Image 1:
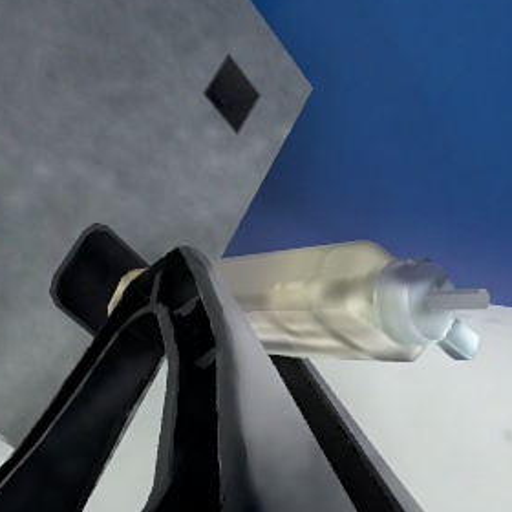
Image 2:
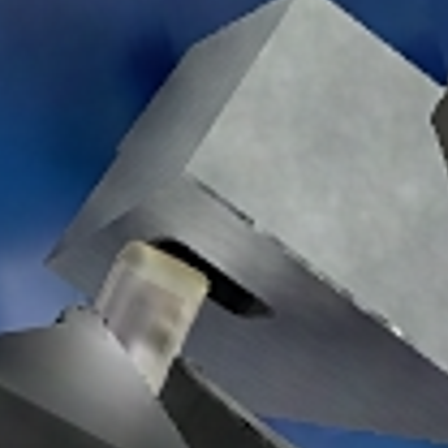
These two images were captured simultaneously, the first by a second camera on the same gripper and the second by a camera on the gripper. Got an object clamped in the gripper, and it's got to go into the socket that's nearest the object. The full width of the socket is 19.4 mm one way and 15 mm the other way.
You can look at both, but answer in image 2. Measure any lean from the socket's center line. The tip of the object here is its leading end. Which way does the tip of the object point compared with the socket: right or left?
Left
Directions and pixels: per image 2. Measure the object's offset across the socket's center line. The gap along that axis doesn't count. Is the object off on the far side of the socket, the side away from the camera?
No
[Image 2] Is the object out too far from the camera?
No
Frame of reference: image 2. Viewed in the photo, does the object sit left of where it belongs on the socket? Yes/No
Yes
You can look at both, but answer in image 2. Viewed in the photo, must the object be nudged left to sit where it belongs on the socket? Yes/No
No
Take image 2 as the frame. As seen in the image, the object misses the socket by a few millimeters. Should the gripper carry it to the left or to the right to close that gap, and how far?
To the right, 6.7 mm
